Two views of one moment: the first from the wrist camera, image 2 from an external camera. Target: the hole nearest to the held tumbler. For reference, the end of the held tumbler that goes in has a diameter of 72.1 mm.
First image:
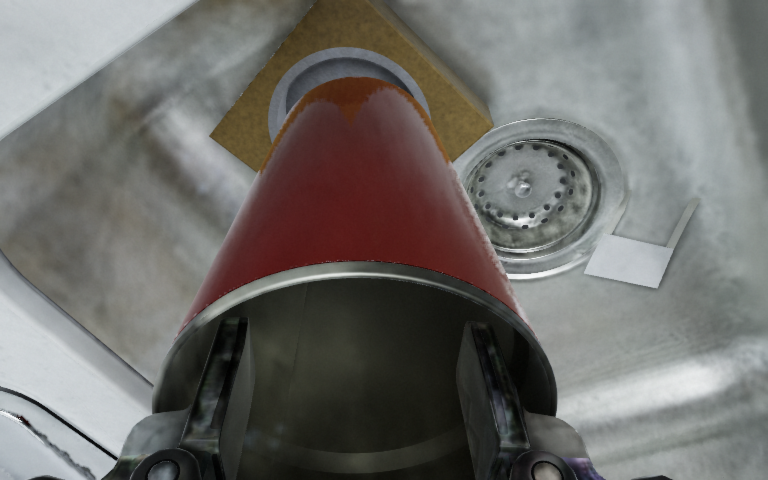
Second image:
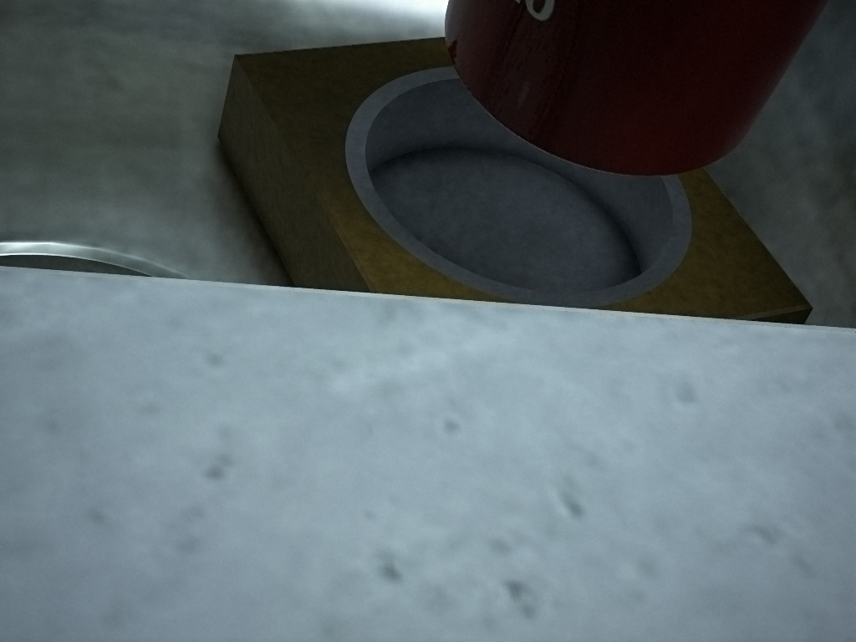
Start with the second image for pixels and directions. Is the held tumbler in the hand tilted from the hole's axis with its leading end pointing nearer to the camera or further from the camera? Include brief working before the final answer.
If it were straight, the held tumbler would be seen about 57° from end-on
It's seen about 52° from end-on
Its rear end leans 57 - 52 = 5° nearer to the camera, so its leading end points further from the camera
=> further
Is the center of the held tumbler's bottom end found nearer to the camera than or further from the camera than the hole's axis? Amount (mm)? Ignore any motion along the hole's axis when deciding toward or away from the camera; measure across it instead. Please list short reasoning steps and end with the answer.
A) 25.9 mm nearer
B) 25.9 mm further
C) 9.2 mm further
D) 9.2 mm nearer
The second image: leading end at (600, 63), hole at (521, 179)
The first image: leading end at (358, 154), hole at (349, 130)
Let g be the gap along the axis, d the offset away from the second image's camera, and s the offset to the right in the second image
s ≈ 7.4 mm
In the second image it looks 28.9 mm out along the axis: 0.79 g + 0.61 d - 0.01 s = 28.9
In the first image it looks 6.1 mm across the axis (right is positive): -0.94 d - 0.35 s = 6.1
Solving: g = 43.8 mm, d = -9.2 mm
=> D
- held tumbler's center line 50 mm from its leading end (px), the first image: (358, 213)
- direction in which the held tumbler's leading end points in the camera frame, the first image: [-0.04, -0.56, 0.83]
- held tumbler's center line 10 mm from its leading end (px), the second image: (614, 28)
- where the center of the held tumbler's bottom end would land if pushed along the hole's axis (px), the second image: (542, 213)
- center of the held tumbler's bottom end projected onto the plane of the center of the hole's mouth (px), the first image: (365, 115)
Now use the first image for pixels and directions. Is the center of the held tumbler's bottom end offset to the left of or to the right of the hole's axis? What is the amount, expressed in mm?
right, 6.4 mm
